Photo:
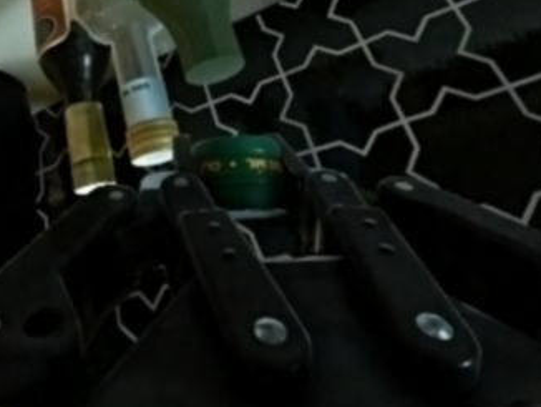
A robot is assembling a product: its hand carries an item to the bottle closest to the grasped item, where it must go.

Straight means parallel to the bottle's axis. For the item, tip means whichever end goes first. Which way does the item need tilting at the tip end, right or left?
Left

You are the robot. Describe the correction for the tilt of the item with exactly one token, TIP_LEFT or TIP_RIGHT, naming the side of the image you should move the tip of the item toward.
TIP_LEFT

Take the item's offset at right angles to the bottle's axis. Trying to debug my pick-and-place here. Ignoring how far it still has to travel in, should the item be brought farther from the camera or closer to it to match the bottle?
Farther

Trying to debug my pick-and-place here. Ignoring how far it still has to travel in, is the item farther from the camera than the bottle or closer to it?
Closer

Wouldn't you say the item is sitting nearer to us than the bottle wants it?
Yes

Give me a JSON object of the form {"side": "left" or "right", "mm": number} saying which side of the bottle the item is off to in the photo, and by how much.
{"side": "left", "mm": 2}

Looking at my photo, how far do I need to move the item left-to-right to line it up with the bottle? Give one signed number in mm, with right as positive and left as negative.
+2 mm

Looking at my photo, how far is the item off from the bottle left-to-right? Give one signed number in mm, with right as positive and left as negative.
-2 mm
